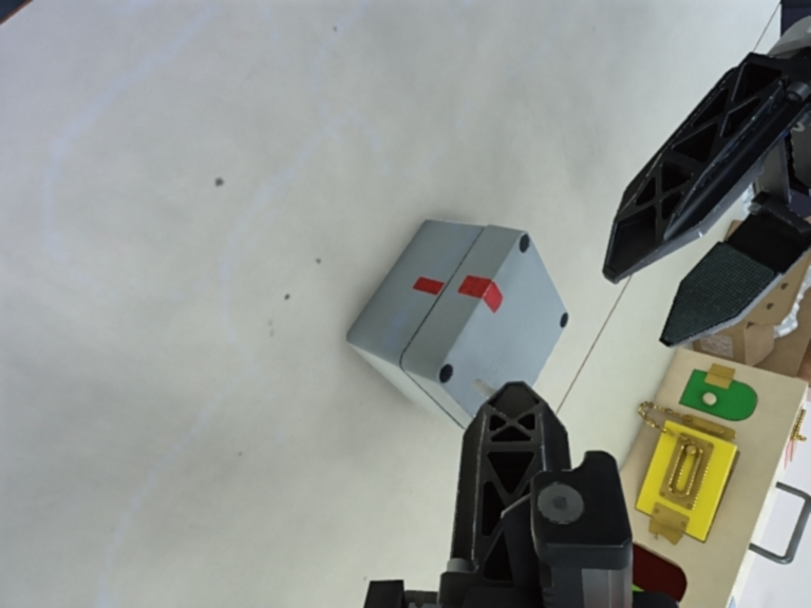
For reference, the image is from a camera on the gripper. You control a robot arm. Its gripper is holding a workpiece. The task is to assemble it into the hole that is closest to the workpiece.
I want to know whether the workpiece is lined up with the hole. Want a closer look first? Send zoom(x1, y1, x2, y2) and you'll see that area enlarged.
zoom(370, 300, 520, 450)
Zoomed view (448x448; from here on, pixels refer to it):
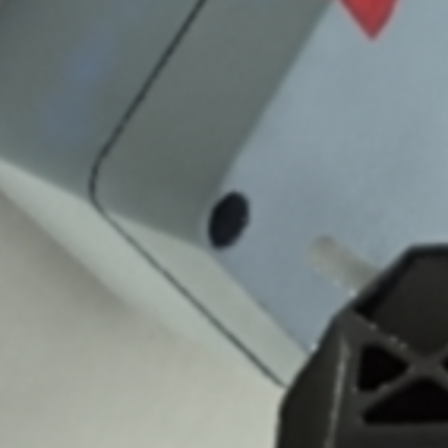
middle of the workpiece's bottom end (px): (317, 249)
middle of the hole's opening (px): (229, 220)
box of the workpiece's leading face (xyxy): [303, 233, 330, 265]
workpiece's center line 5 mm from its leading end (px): (344, 267)
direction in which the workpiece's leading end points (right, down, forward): [-0.54, -0.31, 0.78]
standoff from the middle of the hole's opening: 20.5 mm
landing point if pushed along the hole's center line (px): (191, 196)
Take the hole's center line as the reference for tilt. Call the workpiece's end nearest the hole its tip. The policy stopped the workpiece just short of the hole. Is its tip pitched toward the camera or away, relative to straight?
Its tip is pitched away from the camera.
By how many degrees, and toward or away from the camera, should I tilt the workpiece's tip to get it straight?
8 degrees, toward the camera.
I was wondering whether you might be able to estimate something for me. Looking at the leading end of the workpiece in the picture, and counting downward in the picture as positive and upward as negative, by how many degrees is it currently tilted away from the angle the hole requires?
-8°
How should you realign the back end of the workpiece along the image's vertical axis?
Tilt it up
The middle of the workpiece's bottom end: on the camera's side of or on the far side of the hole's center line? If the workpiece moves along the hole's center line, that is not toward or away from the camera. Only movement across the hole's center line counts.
camera's side
